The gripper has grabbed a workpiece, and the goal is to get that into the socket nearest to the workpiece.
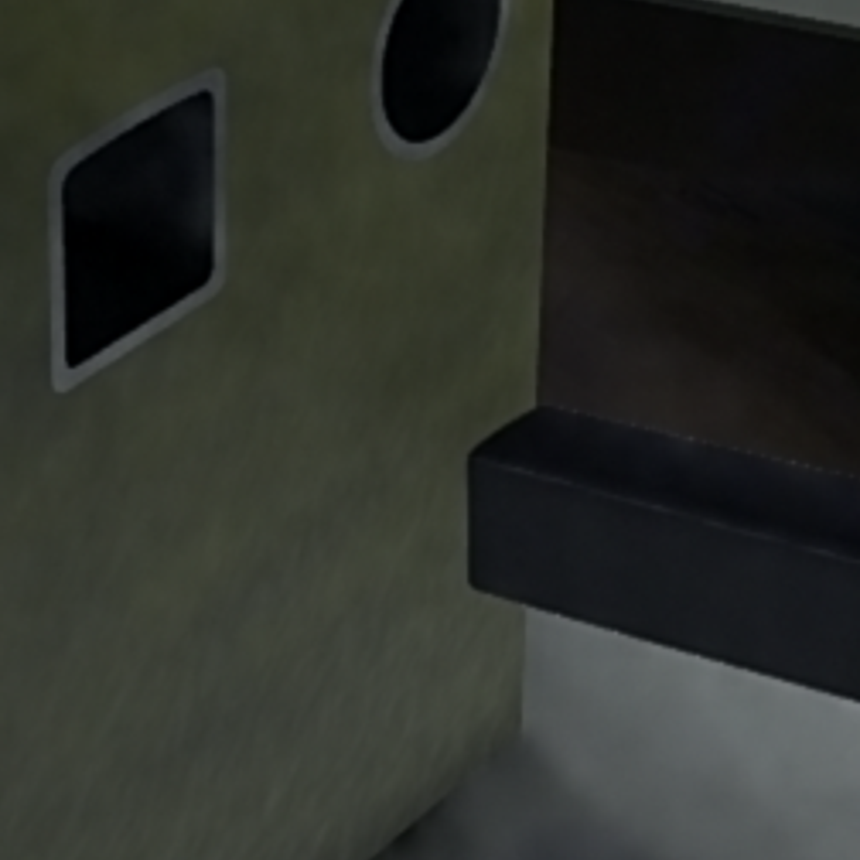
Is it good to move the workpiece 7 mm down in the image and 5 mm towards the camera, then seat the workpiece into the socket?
No. That move goes the wrong way. Tilt the workpiece's back end 7.4 deg down in the image, pivoting on its leading end. Turn it 6.7 deg counterclockwise, as seen from its back end. Shift the workpiece 7 mm up in the image and 5 mm towards the camera. Then guide it straight in.
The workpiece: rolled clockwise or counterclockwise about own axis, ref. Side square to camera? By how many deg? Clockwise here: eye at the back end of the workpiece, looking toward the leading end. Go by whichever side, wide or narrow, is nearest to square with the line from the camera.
counterclockwise, 26.8 deg
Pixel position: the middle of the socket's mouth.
(140, 225)
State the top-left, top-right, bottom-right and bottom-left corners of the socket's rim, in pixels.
(61, 167), (214, 78), (214, 280), (65, 375)
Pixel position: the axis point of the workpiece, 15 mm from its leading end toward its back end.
(759, 558)
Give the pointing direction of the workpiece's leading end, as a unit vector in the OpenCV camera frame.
[-0.76, -0.12, 0.64]
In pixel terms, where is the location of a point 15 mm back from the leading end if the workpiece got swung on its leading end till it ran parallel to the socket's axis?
(749, 594)
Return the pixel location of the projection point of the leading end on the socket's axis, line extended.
(500, 362)
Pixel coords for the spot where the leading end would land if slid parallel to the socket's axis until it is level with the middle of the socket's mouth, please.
(147, 349)
